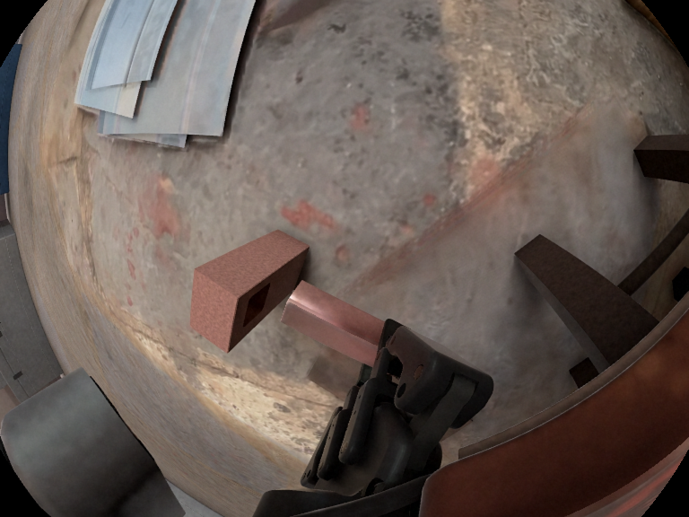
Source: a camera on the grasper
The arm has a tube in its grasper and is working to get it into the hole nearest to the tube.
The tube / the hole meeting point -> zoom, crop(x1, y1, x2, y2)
crop(190, 210, 420, 440)
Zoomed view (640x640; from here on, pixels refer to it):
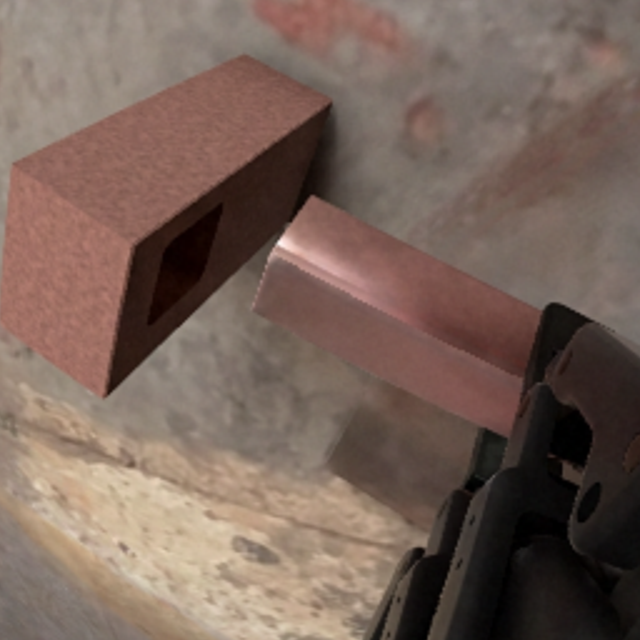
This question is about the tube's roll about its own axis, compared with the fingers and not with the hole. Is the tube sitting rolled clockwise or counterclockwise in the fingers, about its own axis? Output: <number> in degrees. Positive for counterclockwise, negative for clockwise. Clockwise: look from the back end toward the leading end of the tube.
11
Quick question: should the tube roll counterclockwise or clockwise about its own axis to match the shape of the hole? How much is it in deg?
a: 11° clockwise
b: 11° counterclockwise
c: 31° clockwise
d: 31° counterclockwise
a
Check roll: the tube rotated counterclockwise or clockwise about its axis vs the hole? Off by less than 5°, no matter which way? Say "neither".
counterclockwise
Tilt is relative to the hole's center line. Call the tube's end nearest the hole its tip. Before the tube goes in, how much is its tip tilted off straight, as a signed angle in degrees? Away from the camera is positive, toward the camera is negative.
-4°
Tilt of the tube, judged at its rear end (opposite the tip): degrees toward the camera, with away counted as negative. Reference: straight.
-4°
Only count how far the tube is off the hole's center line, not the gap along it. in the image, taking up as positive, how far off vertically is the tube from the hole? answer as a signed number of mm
+14.1 mm
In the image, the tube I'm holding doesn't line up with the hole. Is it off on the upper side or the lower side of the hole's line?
upper
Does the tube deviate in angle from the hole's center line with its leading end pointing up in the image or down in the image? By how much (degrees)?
down, 1°
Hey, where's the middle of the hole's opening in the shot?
(185, 264)
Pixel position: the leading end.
(281, 252)
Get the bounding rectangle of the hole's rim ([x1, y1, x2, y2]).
[145, 198, 226, 331]
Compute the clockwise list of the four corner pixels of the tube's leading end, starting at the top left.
(314, 190), (291, 253), (249, 315), (270, 252)
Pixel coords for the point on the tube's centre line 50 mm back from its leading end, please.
(466, 347)
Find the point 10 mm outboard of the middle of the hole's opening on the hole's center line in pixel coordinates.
(219, 284)
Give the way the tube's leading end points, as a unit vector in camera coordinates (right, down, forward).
[-0.89, -0.45, 0.03]
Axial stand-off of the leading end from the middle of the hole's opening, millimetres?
19.2 mm
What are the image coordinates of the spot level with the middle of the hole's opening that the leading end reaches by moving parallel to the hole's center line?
(215, 215)
